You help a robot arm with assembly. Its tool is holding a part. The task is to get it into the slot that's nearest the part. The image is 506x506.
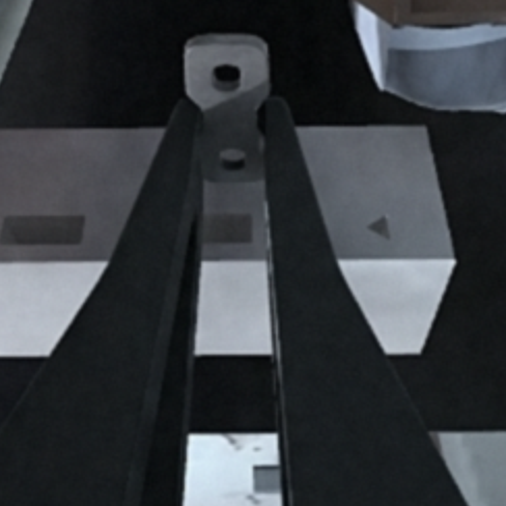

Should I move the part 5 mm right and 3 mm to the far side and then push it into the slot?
No. That move goes the wrong way. Swing the part's back end 3° to the far side, pivoting on its leading end. Move the part 5 mm left and 3 mm to the far side. Then slide it straight in.

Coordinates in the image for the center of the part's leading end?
(234, 178)

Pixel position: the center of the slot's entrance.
(211, 228)

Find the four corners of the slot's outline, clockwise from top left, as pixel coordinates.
(170, 214), (252, 214), (252, 243), (168, 243)

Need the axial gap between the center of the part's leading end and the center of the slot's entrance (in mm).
23 mm

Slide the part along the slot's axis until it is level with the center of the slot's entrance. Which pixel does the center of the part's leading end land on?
(236, 243)
